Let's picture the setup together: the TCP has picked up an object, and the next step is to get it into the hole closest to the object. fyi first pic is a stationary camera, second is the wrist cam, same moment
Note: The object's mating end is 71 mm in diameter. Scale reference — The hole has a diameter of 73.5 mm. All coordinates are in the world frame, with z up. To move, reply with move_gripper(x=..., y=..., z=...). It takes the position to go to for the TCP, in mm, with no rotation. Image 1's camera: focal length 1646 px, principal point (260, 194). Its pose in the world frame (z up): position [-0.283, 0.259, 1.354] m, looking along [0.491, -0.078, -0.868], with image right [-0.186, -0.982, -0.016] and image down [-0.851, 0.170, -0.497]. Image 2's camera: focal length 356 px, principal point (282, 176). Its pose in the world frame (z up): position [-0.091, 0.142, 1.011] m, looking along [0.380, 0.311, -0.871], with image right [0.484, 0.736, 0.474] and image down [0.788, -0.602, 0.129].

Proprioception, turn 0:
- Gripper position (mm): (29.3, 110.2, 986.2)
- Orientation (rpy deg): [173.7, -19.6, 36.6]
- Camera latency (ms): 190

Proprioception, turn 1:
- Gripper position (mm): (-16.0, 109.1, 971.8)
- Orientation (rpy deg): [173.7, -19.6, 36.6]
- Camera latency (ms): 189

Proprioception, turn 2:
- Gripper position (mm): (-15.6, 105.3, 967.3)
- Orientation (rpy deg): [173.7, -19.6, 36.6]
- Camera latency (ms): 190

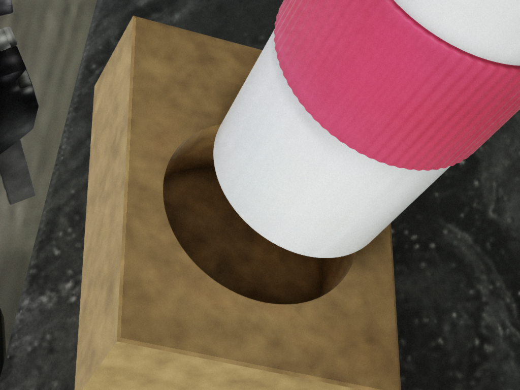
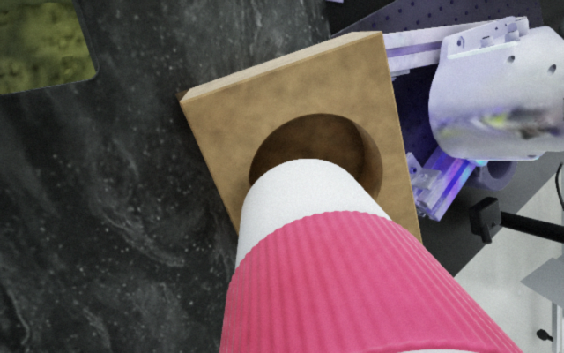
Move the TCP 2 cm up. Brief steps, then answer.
Now at (-15.6, 105.3, 967.3)
Move by (0.0, 0.0, 20.0)
x: -15.6 + 0.0 = -15.6
y: 105.3 + 0.0 = 105.3
z: 967.3 + 20.0 = 987.3
Answer: move_gripper(x=-15.6, y=105.3, z=987.3)
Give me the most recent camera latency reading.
190 ms
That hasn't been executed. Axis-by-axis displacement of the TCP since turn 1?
(0.4, -3.8, -4.5)
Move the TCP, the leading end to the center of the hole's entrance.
move_gripper(x=-27.7, y=120.6, z=971.1)
